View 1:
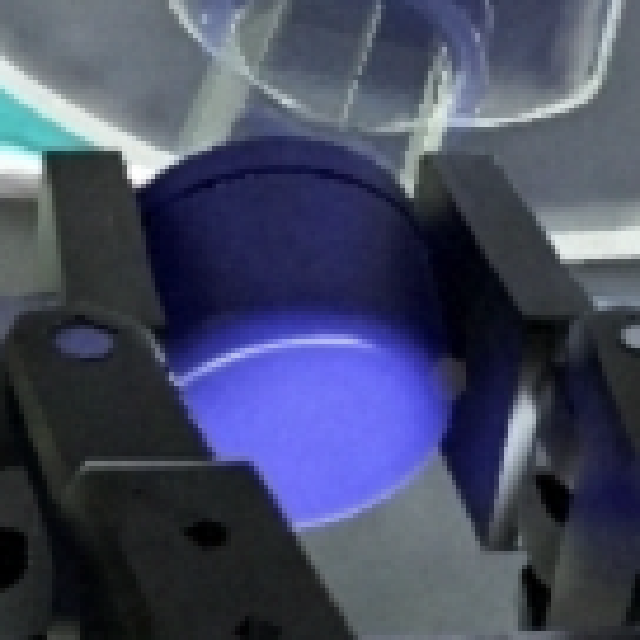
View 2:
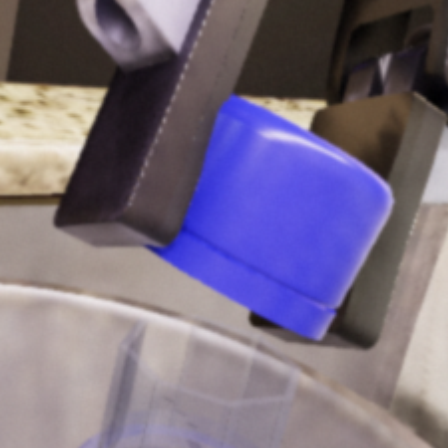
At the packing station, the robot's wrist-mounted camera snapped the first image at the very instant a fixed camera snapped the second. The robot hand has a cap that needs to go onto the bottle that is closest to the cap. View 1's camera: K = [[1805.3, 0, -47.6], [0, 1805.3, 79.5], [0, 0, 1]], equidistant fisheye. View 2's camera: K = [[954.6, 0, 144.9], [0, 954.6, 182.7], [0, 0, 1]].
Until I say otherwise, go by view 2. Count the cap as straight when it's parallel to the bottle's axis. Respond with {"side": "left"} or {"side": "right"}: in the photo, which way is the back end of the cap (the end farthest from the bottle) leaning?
{"side": "right"}
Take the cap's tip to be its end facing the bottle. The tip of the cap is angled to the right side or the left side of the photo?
It is angled to the left side.
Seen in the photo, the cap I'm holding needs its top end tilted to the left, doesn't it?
Yes
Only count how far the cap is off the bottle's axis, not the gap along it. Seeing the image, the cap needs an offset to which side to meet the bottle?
The right
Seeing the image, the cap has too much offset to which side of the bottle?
The left
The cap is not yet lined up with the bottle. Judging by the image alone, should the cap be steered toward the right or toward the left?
Toward the right
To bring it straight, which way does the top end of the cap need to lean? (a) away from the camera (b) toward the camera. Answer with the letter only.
b
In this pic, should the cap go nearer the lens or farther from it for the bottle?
Nearer
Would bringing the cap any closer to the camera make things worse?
No
